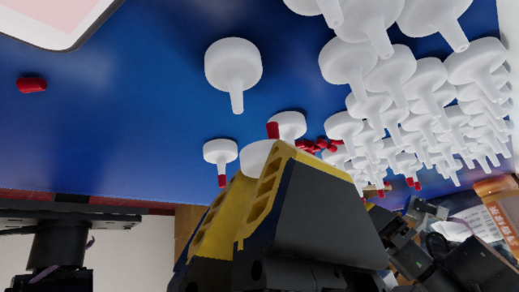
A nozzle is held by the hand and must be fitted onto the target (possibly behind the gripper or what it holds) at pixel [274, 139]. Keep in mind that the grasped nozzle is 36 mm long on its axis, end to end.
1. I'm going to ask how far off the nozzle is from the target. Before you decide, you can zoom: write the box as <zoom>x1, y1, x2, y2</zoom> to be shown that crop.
<zoom>200, 90, 300, 190</zoom>
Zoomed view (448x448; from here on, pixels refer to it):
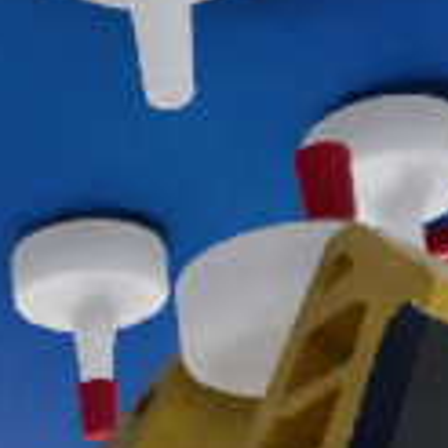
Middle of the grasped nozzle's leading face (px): (295, 277)
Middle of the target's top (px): (332, 223)
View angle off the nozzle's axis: 65.6°
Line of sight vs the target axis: 63.0°
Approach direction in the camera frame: [-0.12, -0.89, 0.44]
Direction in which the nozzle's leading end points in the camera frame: [-0.12, -0.89, 0.44]

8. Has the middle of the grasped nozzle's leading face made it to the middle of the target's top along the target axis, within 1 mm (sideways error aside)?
No
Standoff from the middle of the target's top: 7.1 mm
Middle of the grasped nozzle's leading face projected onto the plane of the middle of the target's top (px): (288, 230)

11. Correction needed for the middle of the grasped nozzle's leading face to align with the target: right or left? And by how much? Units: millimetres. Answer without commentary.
Right, 6.0 mm

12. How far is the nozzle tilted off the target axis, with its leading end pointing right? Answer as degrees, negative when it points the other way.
0.0
